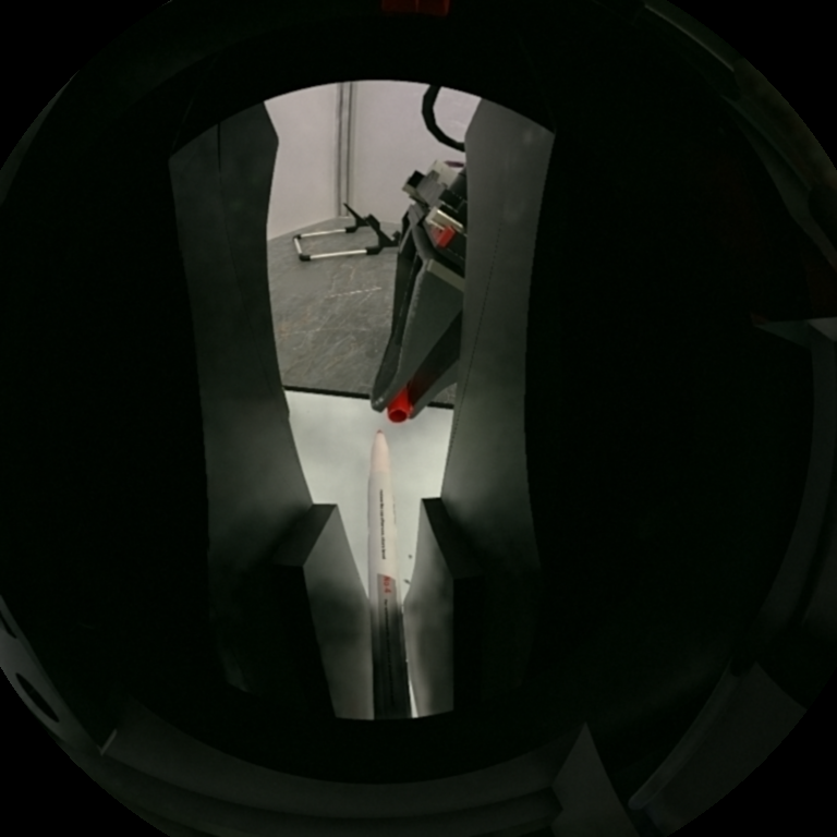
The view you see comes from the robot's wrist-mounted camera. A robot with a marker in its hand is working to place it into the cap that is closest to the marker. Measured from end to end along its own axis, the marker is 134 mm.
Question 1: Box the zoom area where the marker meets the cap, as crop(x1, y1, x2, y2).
crop(320, 370, 430, 480)
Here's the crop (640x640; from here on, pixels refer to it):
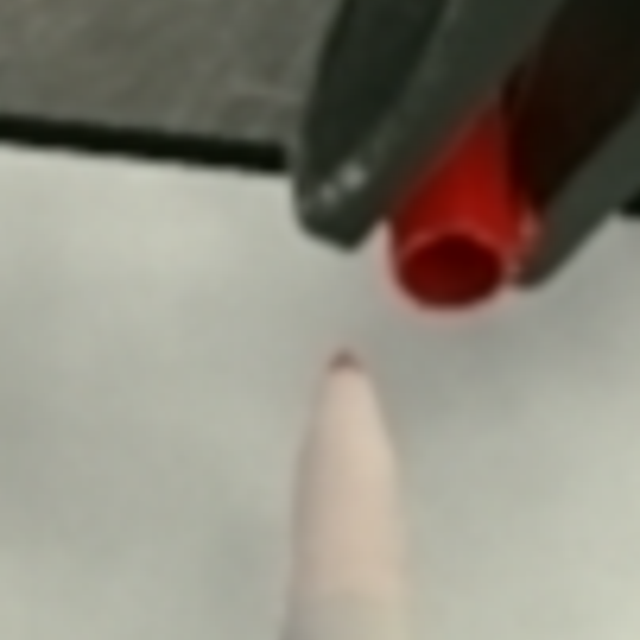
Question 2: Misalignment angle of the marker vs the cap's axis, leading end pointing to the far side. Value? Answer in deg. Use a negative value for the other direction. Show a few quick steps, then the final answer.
If it were straight, the marker would be seen about 49° from end-on
It's seen about 37° from end-on
Its tail end leans 49 - 37 = 12° to the near side, so its leading end points to the far side
Final answer: 12
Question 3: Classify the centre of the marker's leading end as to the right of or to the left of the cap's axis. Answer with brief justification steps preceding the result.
Leading end at [344, 357], cap at [452, 271]
Gap along the axis ≈ 7.3 mm
Pushed straight in, it lands at [343, 292]
Its miss has a component of 109.6 px left
Scale that way ≈ 11.82 px/mm
Offset = 109.6 / 11.82 = 9.3 mm
Final answer: left
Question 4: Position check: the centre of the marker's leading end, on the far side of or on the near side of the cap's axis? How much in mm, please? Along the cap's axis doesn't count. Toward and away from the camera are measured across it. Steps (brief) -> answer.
Leading end at [344, 357], cap at [452, 271]
Gap along the axis ≈ 7.3 mm
Pushed straight in, it lands at [343, 292]
Its miss has a component of 16.2 px to the far side
Scale that way ≈ 8.17 px/mm
Offset = 16.2 / 8.17 = 2.0 mm
Final answer: far side, 2.0 mm
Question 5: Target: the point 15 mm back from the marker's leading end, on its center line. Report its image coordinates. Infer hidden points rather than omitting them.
[346, 476]
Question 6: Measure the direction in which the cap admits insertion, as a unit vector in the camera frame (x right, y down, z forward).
[-0.09, -0.72, 0.68]
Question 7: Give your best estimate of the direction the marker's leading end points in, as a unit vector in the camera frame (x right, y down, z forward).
[-0.10, -0.58, 0.81]
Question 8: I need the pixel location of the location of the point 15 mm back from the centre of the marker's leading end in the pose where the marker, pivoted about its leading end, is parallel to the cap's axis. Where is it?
[347, 502]
